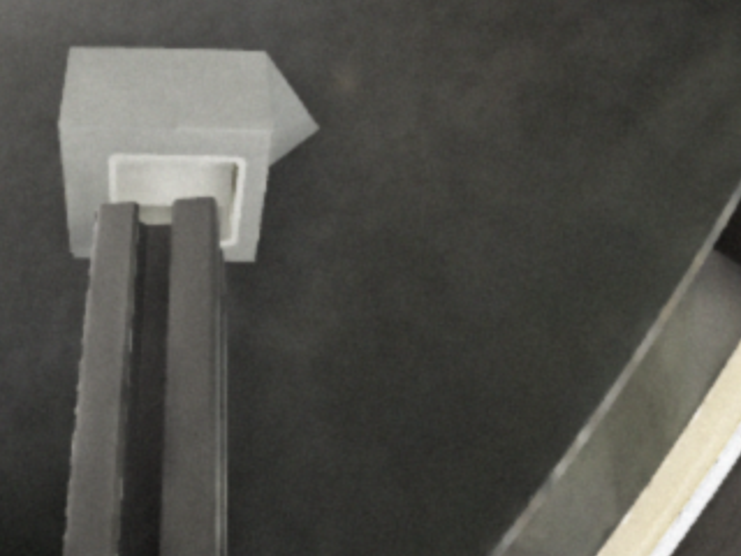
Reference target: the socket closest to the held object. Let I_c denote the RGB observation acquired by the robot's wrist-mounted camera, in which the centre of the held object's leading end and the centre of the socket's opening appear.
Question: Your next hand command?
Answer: Twist the held object 8° clockwise, as seen from its tail end. Shift the held object 2.8 mm right and 17.6 mm away from the camera. Then guide it straight in.
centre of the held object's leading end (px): [163, 239]
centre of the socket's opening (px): [175, 202]
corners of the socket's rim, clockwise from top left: [115, 159], [239, 162], [230, 241], [118, 239]
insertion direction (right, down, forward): [0.02, -0.83, 0.56]
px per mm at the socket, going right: 4.0
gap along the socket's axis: 27.4 mm
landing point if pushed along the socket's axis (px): [165, 151]
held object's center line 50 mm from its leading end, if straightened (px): [158, 448]
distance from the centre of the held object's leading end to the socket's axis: 17.8 mm
